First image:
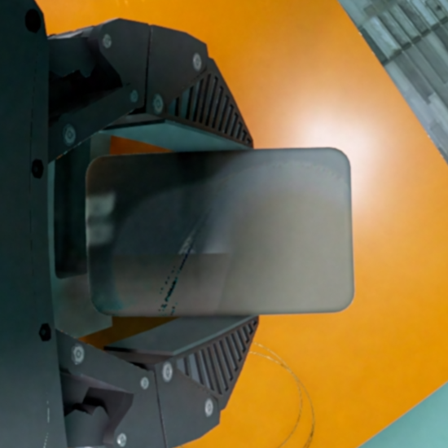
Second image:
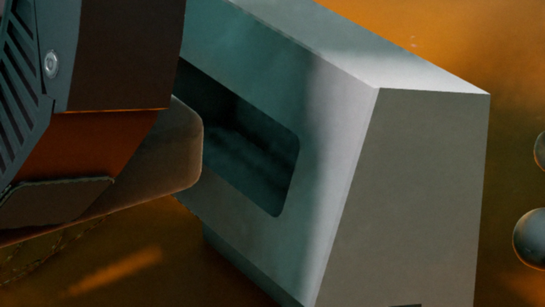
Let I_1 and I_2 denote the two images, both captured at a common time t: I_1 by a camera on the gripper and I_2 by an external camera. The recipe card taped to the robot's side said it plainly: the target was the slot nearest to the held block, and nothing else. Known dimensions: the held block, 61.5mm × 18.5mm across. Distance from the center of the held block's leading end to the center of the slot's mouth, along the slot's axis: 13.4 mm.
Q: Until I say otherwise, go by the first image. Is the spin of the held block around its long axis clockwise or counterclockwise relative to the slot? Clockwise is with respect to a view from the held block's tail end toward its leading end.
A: Clockwise
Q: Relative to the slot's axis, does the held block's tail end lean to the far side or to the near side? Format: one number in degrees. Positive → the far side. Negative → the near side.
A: 15
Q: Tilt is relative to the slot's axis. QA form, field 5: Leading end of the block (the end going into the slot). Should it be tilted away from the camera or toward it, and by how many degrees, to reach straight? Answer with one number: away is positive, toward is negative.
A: 15°
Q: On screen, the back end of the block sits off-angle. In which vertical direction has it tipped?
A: Up
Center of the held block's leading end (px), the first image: (93, 236)
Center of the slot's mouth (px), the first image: (71, 196)
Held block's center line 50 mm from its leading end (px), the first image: (209, 233)
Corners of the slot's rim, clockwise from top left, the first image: (57, 113), (92, 119), (89, 273), (55, 280)
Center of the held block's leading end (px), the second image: (149, 103)
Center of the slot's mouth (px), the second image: (220, 129)
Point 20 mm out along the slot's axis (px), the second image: (156, 127)
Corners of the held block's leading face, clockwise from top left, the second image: (97, 35), (209, 117), (205, 177), (97, 91)
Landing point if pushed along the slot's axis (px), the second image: (191, 105)
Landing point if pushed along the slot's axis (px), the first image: (70, 234)
